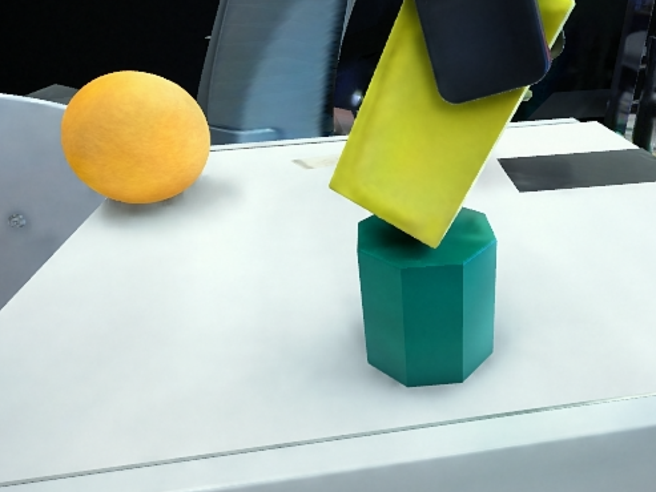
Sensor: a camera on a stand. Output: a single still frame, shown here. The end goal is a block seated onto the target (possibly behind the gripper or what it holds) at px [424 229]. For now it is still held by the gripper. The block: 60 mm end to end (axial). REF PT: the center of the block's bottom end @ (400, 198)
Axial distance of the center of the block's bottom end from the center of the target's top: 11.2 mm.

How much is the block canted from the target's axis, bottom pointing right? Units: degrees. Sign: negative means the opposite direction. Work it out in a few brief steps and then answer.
Bottom at (400, 198)
20 mm back along its center line: (432, 132)
If it were straight, that would be at (396, 124)
The difference has a component of 35.8 px right
At about 4.1 px/mm, that's 35.8 / 4.1 = 8.7 mm
Its tail end leans asin(8.7 / 20) = 26° that way, so its bottom points left
=> -26

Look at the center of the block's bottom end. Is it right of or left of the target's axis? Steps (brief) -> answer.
Bottom at (400, 198), target at (424, 229)
Gap along the axis ≈ 11.2 mm
Pushed straight on, it lands at (402, 236)
Its miss has a component of 23.0 px left
Scale that way ≈ 3.67 px/mm
Offset = 23.0 / 3.67 = 6.3 mm
=> Left

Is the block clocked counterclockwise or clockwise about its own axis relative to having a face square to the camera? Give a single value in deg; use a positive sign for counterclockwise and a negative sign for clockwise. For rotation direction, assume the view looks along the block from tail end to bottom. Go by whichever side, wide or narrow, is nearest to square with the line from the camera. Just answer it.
-8

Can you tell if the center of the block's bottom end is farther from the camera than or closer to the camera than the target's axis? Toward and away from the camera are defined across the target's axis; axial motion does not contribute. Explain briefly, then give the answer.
Bottom at (400, 198), target at (424, 229)
Gap along the axis ≈ 11.2 mm
Pushed straight on, it lands at (402, 236)
Its miss has a component of 5.9 px closer to the camera
Scale that way ≈ 1.75 px/mm
Offset = 5.9 / 1.75 = 3.4 mm
=> Closer

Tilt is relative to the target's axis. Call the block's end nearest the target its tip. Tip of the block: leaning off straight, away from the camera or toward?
Away

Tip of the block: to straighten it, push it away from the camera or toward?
Toward

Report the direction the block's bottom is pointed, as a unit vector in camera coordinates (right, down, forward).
[-0.40, 0.80, 0.44]

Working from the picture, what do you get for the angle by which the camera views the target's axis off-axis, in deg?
62 deg
